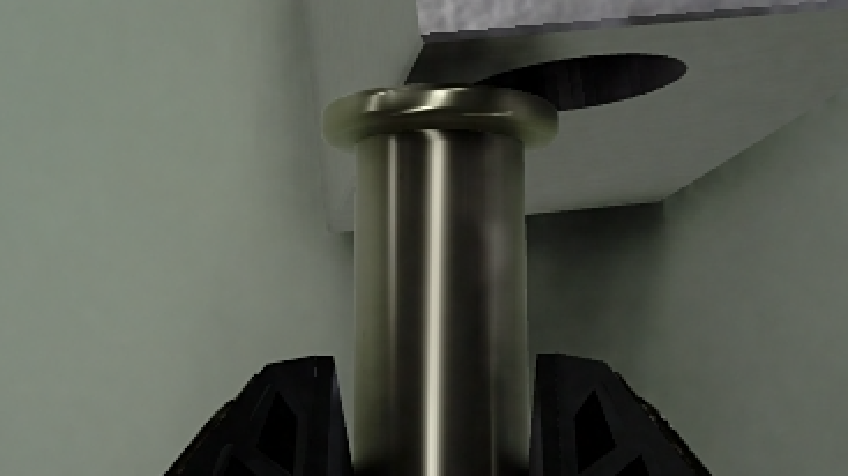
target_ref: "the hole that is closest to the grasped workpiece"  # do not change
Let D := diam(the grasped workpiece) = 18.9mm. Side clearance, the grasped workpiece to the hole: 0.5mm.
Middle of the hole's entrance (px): (569, 86)
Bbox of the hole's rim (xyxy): [454, 53, 687, 114]
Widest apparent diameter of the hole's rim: 235 px
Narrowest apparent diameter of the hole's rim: 51 px
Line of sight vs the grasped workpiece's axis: 77°
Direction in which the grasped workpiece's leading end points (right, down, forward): [0.01, -0.97, 0.25]
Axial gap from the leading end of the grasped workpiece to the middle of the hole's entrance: 2.3 mm
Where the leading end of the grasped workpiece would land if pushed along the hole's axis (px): (435, 81)
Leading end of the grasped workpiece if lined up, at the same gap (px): (573, 112)

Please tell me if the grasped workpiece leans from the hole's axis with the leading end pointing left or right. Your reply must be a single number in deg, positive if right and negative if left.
+7

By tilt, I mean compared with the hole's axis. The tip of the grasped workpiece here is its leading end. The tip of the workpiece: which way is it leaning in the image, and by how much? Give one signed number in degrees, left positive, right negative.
-7°

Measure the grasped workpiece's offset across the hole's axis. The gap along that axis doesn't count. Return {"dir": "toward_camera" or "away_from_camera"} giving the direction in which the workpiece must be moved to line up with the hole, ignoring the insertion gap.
{"dir": "away_from_camera"}

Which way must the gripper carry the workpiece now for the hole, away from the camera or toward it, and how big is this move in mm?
Away from the camera, 8.4 mm.
